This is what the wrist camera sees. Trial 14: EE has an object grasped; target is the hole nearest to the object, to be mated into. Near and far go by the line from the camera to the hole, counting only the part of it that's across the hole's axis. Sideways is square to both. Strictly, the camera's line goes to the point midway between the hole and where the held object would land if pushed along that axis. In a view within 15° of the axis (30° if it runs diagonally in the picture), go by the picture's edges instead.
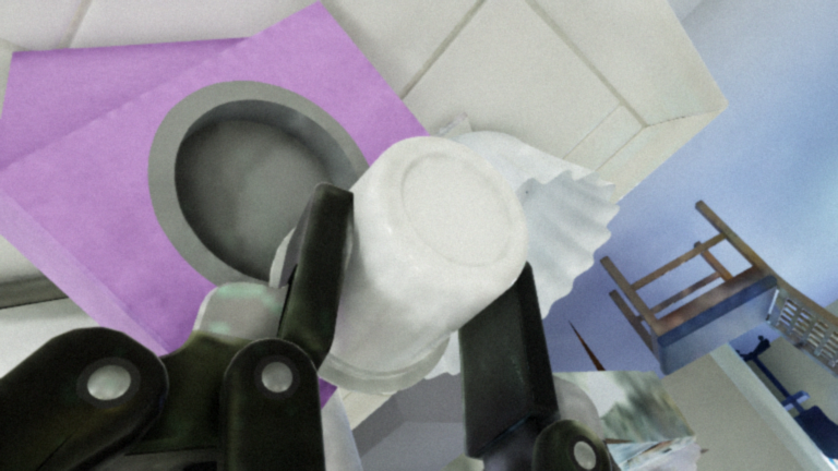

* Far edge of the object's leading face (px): (424, 249)
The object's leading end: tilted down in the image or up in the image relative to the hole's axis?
Down
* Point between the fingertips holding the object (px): (411, 246)
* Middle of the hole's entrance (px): (278, 188)
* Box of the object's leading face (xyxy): [268, 210, 450, 395]
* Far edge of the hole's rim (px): (345, 153)
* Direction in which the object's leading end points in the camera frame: [-0.47, 0.46, 0.75]
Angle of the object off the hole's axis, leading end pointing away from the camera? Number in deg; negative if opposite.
0.9
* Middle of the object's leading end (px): (366, 295)
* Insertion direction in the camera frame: [-0.60, 0.31, 0.74]
